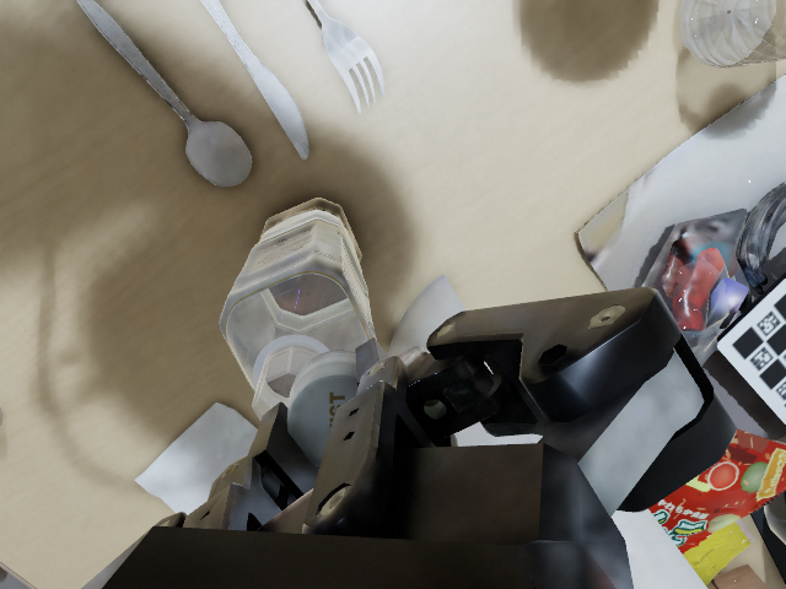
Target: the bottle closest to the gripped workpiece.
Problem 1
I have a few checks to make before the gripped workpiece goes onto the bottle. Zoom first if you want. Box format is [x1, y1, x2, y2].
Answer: [230, 290, 480, 540]
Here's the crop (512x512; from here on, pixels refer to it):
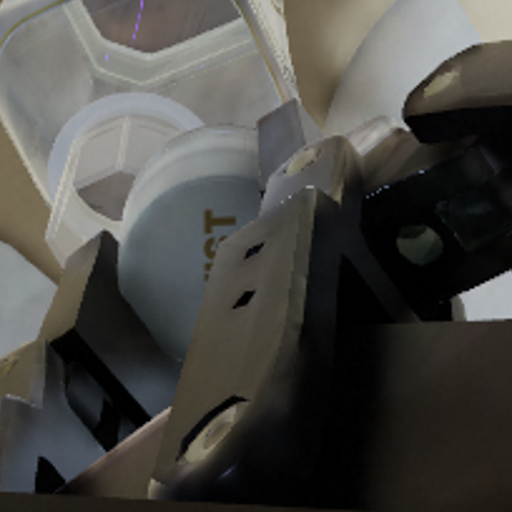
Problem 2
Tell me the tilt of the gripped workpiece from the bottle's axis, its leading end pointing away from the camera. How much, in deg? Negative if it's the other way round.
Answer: 11
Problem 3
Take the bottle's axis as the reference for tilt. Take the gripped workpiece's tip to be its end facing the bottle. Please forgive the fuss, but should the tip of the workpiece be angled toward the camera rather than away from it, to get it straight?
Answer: Yes
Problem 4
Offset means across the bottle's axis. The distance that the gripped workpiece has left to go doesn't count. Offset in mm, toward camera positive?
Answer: 7 mm
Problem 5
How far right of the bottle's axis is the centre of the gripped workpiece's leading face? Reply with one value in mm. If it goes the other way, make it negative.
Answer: 15
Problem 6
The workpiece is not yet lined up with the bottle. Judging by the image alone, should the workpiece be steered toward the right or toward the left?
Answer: Toward the left
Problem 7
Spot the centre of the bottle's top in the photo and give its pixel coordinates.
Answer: (126, 234)
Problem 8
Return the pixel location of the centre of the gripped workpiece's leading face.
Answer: (220, 220)
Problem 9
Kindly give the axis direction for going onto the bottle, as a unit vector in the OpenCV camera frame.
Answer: [-0.10, -0.34, 0.93]
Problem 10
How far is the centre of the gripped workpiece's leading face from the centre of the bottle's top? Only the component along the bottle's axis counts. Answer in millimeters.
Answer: 6 mm
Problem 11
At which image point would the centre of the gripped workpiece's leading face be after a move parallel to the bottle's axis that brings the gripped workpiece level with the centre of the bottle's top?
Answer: (220, 201)
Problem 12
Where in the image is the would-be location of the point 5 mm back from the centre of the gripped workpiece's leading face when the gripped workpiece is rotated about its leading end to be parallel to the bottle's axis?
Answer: (220, 236)
